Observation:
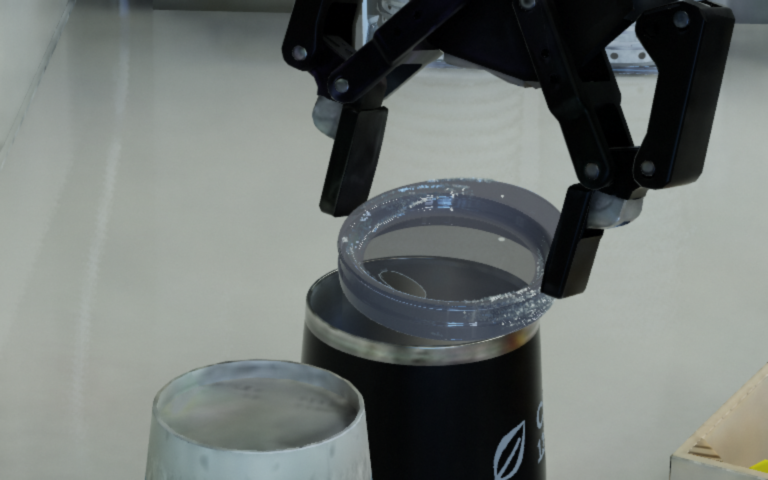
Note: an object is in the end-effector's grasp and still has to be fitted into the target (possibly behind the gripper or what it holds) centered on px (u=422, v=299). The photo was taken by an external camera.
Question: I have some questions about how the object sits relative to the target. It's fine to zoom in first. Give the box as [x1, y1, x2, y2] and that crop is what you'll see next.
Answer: [230, 20, 690, 480]
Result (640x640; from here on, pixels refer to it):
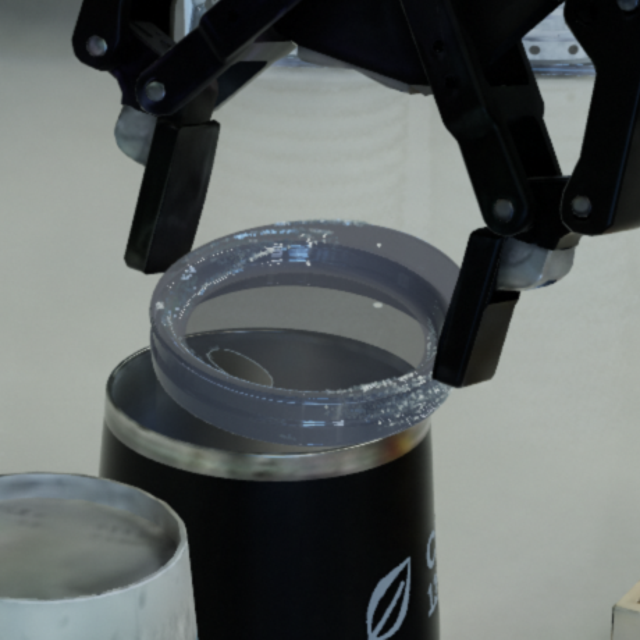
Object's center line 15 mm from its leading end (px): (309, 311)
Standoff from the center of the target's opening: 0.0085 m
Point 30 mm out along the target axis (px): (271, 274)

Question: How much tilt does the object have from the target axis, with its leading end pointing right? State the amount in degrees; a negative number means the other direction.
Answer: -1
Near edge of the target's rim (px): (265, 453)
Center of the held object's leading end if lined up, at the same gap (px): (268, 356)
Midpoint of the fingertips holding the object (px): (294, 365)

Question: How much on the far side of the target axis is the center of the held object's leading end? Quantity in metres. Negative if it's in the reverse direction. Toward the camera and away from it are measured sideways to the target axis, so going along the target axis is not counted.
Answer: -0.0038

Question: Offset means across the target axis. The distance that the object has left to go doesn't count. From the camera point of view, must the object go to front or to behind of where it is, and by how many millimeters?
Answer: To behind, 3.8 mm
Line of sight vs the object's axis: 57°
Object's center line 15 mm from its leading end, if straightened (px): (307, 306)
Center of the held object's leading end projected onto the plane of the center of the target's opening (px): (304, 396)
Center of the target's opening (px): (268, 389)

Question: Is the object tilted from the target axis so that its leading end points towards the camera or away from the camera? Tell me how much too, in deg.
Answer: Away, 10°

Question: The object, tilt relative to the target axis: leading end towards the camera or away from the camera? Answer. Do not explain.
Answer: Away
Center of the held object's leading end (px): (305, 364)
